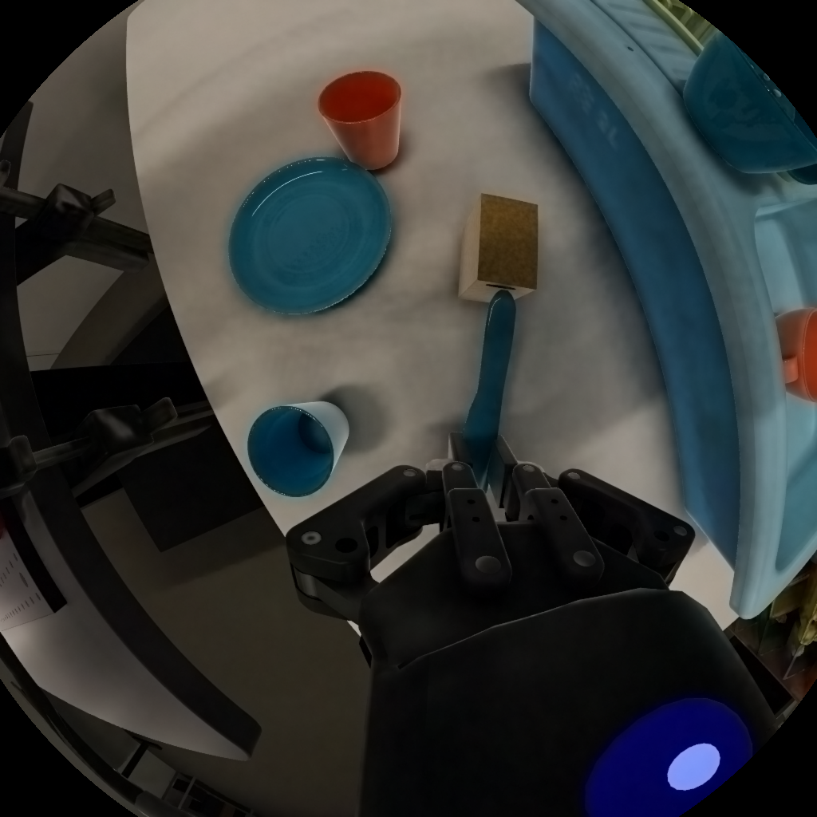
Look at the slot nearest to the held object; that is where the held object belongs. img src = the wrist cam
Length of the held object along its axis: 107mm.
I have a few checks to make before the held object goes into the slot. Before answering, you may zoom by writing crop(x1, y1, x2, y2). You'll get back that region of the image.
crop(460, 260, 610, 410)
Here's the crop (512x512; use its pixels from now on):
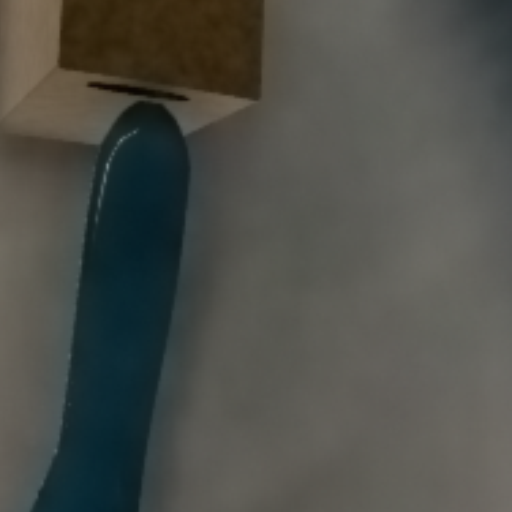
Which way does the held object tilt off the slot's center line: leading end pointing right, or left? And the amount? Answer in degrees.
3° right
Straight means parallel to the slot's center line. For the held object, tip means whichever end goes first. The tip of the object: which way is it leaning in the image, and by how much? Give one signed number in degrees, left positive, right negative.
-3°
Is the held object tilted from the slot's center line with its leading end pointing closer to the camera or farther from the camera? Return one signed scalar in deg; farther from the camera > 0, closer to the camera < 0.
-11
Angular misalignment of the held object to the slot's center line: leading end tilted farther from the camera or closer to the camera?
closer
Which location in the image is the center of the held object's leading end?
[150, 102]
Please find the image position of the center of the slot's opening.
[138, 91]
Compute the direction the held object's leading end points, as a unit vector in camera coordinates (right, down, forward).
[0.08, -0.94, -0.33]
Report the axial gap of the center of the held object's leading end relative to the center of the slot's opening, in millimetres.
1.1
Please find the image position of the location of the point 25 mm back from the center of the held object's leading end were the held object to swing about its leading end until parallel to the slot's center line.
[136, 294]
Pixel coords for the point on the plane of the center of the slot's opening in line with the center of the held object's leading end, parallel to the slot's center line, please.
[151, 93]
